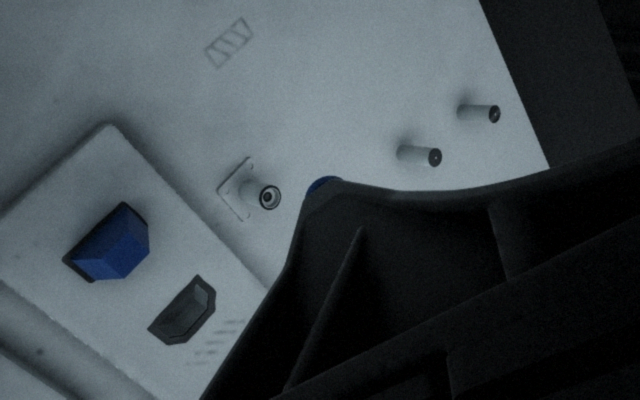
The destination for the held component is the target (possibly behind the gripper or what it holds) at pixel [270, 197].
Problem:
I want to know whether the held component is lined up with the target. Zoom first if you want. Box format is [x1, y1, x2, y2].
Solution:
[250, 120, 380, 250]
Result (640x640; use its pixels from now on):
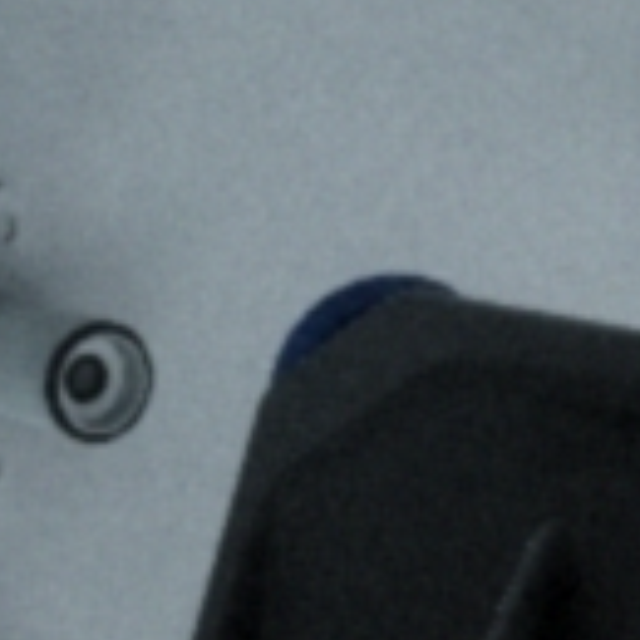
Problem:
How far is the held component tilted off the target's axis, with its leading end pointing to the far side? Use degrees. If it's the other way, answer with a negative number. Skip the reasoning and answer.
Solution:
12
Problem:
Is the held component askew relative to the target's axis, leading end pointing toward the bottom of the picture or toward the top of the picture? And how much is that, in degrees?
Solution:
Up, 17°
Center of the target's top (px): [103, 383]
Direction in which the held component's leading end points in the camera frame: [-0.30, -0.38, 0.87]
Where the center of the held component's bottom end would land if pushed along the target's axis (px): [131, 314]
